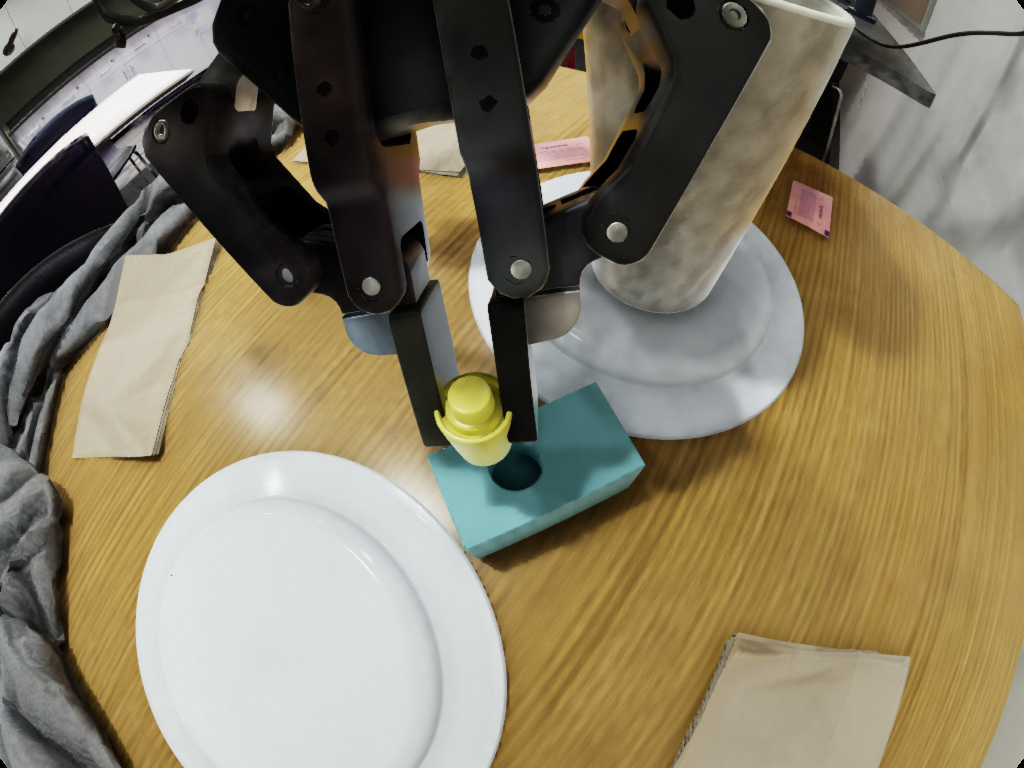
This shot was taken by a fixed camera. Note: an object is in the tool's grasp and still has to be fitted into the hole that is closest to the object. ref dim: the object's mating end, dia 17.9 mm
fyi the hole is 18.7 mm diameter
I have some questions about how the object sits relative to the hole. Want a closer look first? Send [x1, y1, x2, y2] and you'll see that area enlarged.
[420, 380, 610, 570]
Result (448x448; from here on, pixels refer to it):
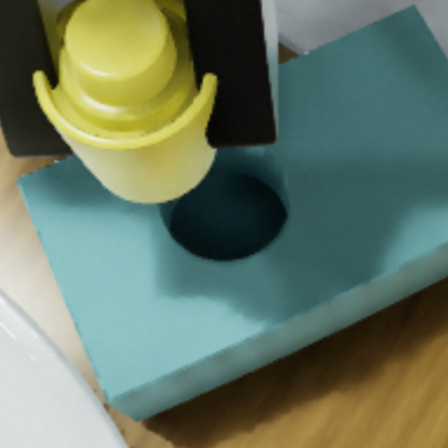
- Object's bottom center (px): (151, 141)
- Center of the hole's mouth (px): (224, 197)
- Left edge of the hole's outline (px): (159, 212)
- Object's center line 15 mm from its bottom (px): (133, 88)
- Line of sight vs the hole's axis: 18°
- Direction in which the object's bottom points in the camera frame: [0.07, 0.48, 0.87]
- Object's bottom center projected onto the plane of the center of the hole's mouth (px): (174, 211)
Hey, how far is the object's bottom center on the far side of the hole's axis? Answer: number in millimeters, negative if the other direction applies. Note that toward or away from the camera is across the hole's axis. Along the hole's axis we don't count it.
-0.4
